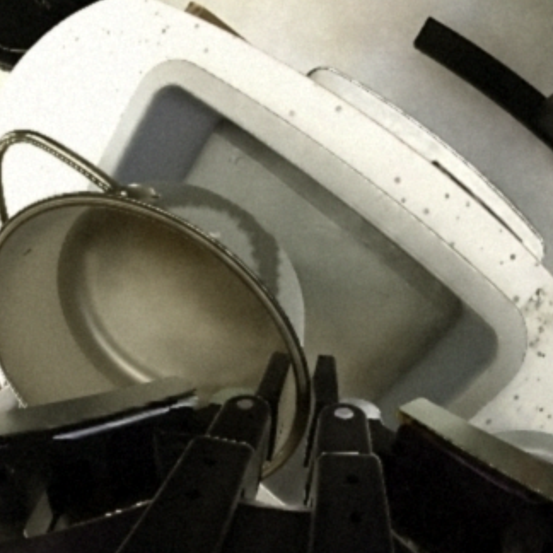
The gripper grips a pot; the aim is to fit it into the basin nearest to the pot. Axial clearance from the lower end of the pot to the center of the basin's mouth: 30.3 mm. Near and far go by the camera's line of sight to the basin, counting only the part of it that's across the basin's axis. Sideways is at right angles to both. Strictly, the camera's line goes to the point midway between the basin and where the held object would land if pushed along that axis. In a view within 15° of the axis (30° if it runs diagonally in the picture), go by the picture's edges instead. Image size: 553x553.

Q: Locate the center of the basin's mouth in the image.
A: (237, 314)
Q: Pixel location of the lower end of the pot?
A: (178, 301)
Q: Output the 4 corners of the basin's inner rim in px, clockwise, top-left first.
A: (162, 74), (512, 345), (296, 516), (62, 280)
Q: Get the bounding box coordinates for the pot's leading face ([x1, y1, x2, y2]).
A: [85, 193, 290, 387]
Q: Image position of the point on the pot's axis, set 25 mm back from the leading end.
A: (156, 328)
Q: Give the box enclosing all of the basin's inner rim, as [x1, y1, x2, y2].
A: [62, 74, 512, 516]
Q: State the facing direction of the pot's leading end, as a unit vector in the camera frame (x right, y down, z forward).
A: [0.32, -0.31, 0.90]
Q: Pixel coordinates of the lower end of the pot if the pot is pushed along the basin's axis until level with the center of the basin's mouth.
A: (209, 287)
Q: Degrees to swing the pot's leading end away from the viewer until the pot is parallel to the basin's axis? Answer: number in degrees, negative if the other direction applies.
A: -3
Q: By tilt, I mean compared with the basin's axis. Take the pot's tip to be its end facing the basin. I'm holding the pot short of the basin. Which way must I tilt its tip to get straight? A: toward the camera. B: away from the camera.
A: A
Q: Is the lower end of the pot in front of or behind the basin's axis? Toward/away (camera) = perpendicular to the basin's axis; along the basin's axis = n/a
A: Behind
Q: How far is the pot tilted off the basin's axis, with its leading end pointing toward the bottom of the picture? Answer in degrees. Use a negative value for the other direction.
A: -16
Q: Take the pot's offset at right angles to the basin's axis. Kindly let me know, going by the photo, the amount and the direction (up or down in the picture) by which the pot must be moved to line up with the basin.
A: Down, 19.3 mm
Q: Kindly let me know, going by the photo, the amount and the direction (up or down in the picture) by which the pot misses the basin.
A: Up, 19.3 mm
